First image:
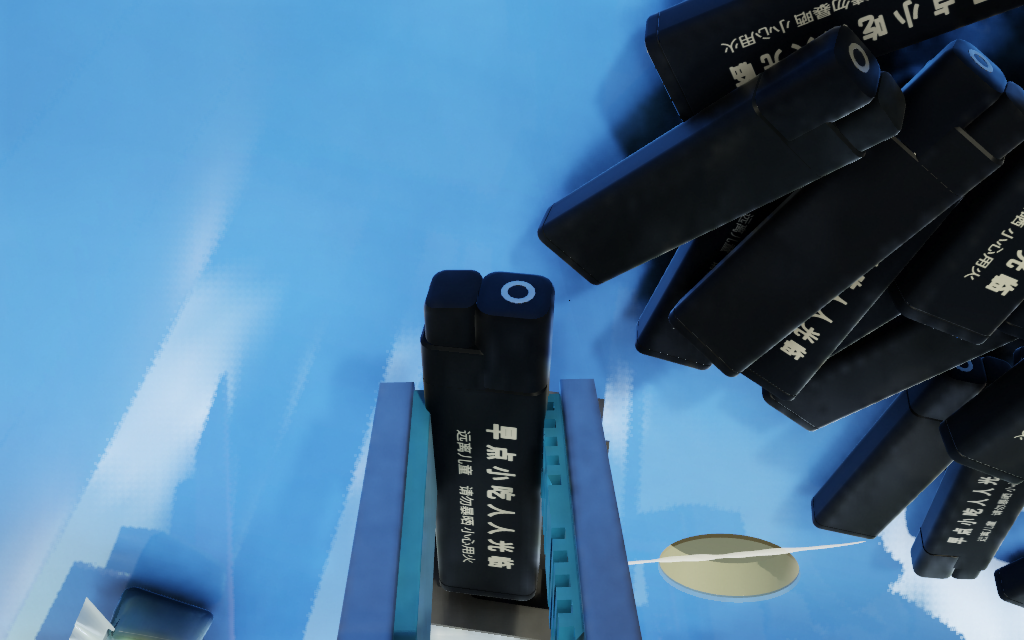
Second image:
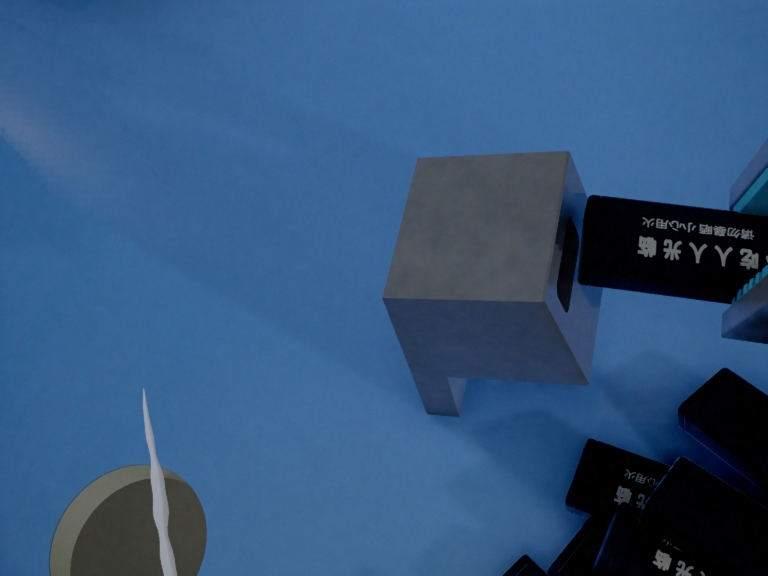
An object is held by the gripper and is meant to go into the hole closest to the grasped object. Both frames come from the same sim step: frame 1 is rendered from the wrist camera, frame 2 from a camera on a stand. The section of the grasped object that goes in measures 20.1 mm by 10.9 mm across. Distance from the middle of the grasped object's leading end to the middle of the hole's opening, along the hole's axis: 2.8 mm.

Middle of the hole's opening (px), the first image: [519, 575]
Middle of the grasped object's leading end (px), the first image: [489, 575]
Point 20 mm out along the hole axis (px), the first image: [520, 552]
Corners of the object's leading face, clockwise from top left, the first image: [447, 547], [540, 558], [534, 604], [437, 592]
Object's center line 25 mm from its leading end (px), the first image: [489, 503]
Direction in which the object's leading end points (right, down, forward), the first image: [-0.01, 0.74, 0.67]
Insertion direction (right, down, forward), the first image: [-0.01, 0.48, 0.88]
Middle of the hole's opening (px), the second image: [568, 264]
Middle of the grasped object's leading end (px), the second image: [582, 239]
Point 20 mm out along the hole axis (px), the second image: [656, 264]
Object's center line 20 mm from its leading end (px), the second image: [670, 249]
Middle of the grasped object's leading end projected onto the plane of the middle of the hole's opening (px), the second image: [570, 239]
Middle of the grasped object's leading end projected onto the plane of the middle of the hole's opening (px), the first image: [490, 578]
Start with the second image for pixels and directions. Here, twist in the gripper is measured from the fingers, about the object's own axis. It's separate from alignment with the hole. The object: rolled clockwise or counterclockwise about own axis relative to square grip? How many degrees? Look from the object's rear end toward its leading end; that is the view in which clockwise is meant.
9.3° clockwise
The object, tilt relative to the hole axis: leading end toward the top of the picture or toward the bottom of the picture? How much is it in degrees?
7.3° up
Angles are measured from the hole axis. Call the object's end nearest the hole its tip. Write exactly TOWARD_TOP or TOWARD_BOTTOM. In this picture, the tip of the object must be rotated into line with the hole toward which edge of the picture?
TOWARD_BOTTOM
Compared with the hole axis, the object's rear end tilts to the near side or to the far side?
Far side
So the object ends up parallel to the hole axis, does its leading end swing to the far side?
Yes
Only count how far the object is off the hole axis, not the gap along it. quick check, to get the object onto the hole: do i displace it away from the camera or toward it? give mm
toward the camera, 1.8 mm
